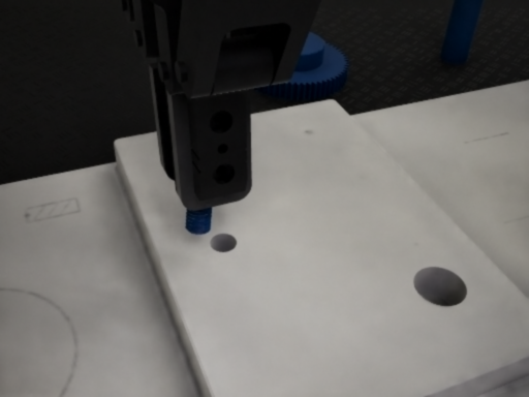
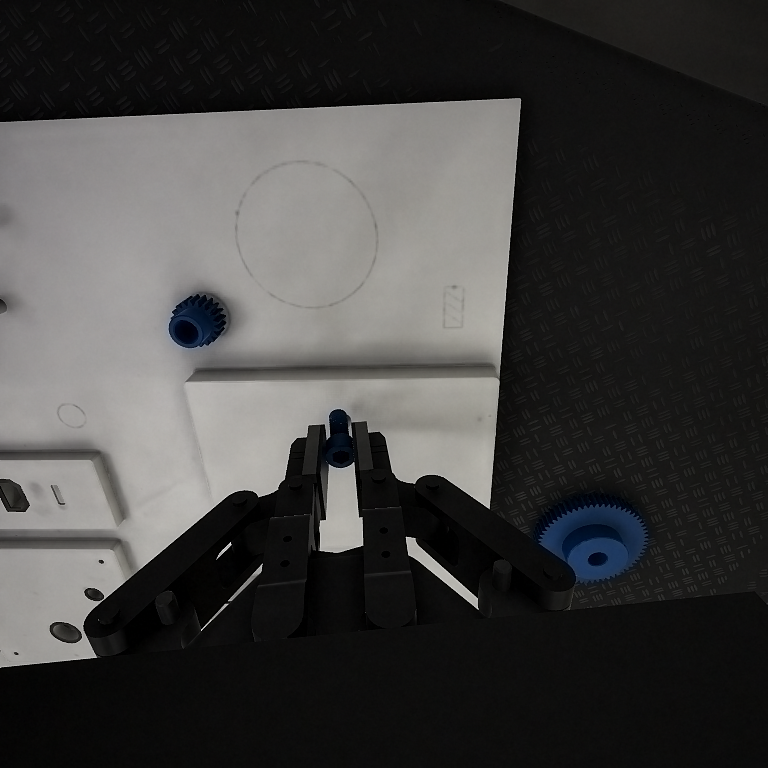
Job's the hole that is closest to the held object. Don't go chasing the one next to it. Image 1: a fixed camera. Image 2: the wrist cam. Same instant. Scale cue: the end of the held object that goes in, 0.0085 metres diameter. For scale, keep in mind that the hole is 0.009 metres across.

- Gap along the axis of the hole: 10 mm
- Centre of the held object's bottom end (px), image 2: (337, 415)
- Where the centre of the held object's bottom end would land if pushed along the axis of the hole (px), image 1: (198, 248)
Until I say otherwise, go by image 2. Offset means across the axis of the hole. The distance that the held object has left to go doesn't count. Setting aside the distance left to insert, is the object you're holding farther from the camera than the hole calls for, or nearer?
Nearer
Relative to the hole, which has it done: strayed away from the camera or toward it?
toward
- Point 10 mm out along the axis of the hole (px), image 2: (339, 432)
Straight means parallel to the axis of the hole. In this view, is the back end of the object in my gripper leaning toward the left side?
No
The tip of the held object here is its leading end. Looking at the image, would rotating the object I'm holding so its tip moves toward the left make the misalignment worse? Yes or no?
Yes
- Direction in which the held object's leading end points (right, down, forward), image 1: [-0.09, 0.88, 0.47]
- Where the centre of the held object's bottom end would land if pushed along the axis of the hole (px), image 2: (340, 405)
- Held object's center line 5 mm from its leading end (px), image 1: (198, 215)
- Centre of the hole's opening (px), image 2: (342, 421)
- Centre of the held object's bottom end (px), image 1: (197, 228)
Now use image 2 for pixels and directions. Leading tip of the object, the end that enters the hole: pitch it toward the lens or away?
Away
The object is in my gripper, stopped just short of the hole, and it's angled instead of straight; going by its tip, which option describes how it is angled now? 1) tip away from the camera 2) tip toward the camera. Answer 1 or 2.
2
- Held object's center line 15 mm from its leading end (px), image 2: (339, 436)
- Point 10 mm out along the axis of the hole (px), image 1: (223, 220)
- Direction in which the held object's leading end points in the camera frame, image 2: [-0.12, -0.55, 0.83]
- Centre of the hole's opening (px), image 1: (223, 242)
